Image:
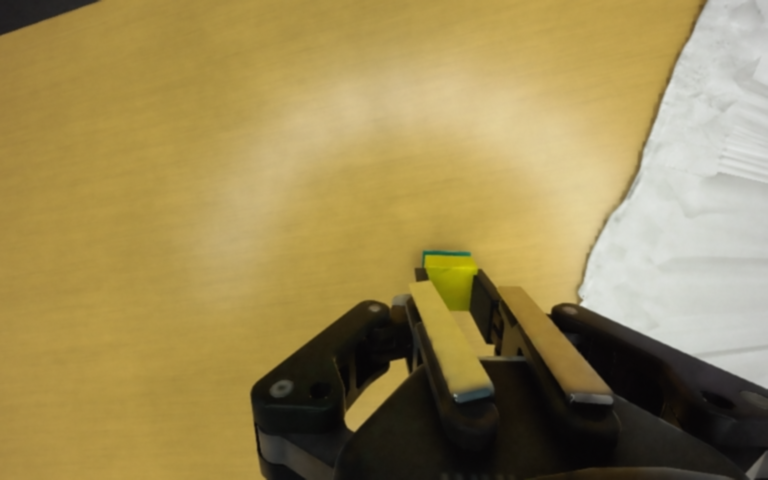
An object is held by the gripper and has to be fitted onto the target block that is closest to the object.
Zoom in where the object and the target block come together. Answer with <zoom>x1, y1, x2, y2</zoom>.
<zoom>390, 220, 490, 320</zoom>
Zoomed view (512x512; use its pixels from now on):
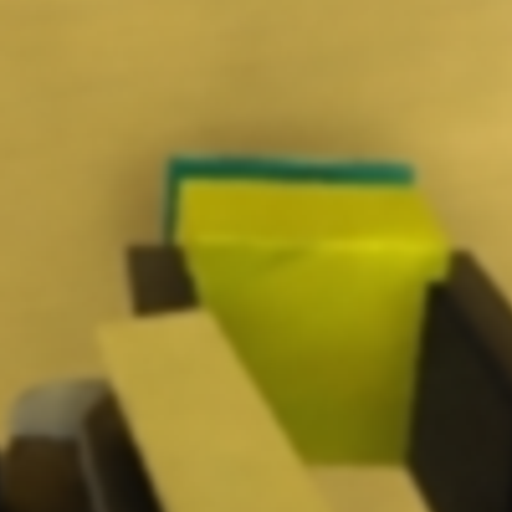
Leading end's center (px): (288, 288)
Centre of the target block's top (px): (286, 275)
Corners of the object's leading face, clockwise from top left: (179, 176), (419, 184), (391, 395), (164, 386)
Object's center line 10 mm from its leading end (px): (302, 333)
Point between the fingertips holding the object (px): (293, 332)
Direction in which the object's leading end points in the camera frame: [0.04, -0.36, 0.93]
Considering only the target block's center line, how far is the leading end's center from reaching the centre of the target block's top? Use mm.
Can't tell exactly when looking along the axis: probably 6 to 26 mm. A side view would settle it.
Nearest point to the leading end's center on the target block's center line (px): (288, 285)
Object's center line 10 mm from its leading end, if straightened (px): (290, 297)
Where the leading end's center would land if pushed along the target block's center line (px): (285, 278)
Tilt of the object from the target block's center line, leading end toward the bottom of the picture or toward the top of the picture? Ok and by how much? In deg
Up, 23°
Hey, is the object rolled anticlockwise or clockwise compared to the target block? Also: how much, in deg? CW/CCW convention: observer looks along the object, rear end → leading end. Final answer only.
Clockwise, 1°
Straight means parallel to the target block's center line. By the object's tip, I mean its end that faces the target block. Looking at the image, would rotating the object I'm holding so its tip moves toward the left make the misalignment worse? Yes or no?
Yes
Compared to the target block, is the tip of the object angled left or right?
Left.
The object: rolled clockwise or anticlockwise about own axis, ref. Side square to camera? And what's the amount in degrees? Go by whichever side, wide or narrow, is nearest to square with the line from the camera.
Clockwise, 20°
